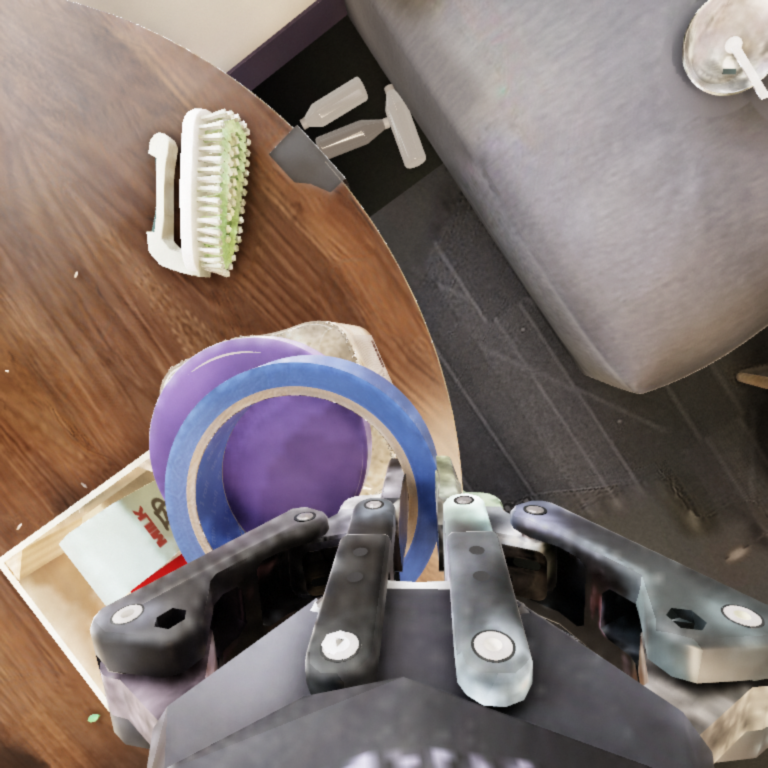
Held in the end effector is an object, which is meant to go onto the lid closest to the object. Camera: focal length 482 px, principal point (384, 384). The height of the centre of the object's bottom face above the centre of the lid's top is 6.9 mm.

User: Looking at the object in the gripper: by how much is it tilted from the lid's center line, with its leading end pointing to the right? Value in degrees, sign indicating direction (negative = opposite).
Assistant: 1.1
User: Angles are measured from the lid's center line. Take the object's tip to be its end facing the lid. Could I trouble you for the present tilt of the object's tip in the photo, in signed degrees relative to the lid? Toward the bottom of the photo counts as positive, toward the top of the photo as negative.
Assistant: -3.6°
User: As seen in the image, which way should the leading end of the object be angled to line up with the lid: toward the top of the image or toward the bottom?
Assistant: bottom
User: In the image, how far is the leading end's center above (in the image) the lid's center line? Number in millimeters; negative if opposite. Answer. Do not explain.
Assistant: -9.1
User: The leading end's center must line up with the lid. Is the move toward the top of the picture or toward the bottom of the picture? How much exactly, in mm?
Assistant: Up, 9.1 mm
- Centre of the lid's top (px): (255, 451)
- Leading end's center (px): (315, 478)
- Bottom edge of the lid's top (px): (258, 560)
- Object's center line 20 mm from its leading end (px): (302, 498)
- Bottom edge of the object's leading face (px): (318, 592)
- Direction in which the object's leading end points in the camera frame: [0.09, -0.16, 0.98]
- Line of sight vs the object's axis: 24.0 degrees
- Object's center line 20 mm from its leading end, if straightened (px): (303, 495)
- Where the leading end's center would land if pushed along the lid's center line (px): (318, 473)
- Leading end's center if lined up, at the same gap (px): (249, 455)
